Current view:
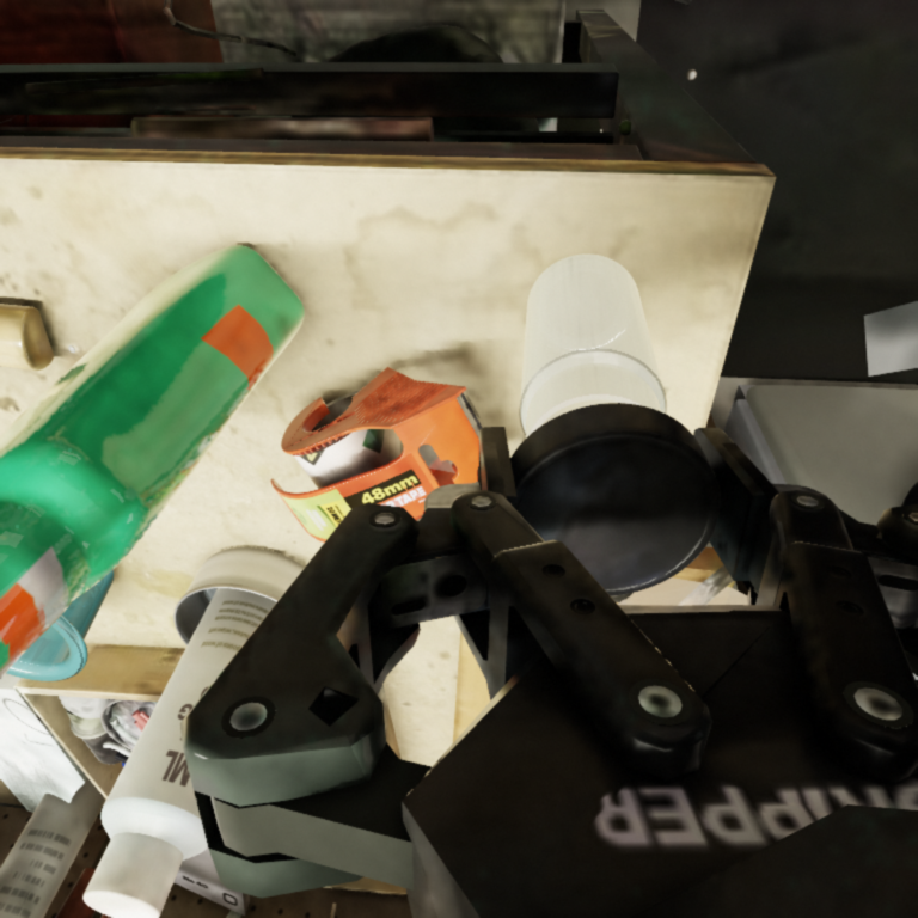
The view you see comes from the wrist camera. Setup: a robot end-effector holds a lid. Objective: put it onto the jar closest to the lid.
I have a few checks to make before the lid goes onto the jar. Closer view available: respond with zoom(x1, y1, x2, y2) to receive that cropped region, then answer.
zoom(430, 280, 810, 660)
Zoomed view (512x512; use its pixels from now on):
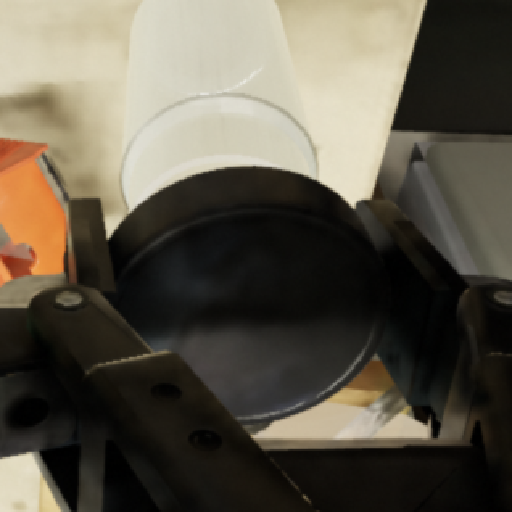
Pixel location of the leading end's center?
[231, 284]
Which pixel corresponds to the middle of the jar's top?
[222, 234]
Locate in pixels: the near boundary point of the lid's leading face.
[220, 167]
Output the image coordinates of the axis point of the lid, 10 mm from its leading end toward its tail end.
[241, 319]
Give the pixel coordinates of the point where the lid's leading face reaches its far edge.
[241, 383]
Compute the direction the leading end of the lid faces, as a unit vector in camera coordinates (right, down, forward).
[0.01, -0.57, 0.82]
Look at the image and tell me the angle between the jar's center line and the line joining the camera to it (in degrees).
37 deg
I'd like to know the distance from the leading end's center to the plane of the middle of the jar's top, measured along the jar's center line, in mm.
28 mm
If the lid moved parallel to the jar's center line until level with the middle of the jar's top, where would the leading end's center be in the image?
[223, 198]
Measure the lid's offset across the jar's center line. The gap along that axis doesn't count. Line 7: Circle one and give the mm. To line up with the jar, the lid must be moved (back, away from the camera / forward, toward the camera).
Back, away from the camera, 10 mm
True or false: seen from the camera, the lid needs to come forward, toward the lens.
False
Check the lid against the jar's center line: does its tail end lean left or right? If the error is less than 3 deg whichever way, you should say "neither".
right
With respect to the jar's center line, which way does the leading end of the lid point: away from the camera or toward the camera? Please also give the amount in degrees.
away, 2 deg
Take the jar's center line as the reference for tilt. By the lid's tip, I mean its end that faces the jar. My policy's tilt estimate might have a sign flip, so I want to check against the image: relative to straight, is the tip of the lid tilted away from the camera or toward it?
The tip is tilted away from the camera.
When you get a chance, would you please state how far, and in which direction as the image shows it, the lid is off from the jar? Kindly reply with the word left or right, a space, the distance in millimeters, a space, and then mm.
right 1 mm
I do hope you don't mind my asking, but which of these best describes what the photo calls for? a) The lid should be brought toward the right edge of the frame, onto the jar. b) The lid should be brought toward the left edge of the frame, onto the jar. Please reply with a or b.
b
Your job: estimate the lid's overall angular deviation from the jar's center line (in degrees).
7 deg
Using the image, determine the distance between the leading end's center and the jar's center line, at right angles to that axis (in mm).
10 mm
